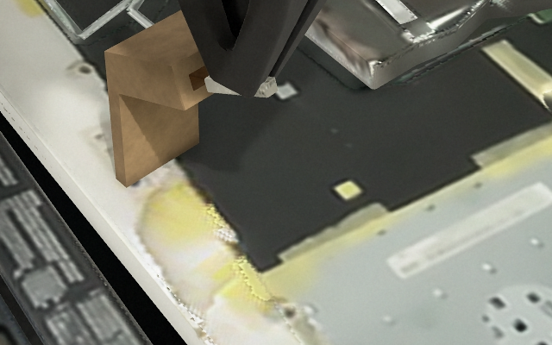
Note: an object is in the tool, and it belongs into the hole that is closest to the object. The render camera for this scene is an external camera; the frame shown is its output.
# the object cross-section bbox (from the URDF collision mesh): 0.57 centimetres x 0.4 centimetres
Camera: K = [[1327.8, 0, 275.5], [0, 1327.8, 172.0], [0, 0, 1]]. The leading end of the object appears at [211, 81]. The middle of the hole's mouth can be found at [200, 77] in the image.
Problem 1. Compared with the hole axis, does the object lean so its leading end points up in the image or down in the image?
down

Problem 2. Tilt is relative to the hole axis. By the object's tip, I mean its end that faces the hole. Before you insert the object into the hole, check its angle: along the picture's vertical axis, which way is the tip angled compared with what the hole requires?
Down

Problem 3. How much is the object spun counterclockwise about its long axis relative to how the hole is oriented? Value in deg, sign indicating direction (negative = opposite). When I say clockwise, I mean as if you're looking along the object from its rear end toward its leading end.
-1

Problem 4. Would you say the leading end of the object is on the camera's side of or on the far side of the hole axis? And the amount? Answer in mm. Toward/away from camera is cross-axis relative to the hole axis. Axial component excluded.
0.2 mm to the far side

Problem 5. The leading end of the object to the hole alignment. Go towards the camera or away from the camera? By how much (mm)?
0.2 mm towards

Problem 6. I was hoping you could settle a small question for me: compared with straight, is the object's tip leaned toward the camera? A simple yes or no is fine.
Yes

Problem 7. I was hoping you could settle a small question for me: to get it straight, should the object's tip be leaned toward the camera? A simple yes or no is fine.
No
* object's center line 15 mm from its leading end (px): [253, 85]
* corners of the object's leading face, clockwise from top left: [203, 79], [216, 70], [220, 83], [206, 92]
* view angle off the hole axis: 38 degrees
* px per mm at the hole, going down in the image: 3.7
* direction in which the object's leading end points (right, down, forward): [-0.76, -0.12, 0.64]
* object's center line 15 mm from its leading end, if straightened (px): [246, 89]
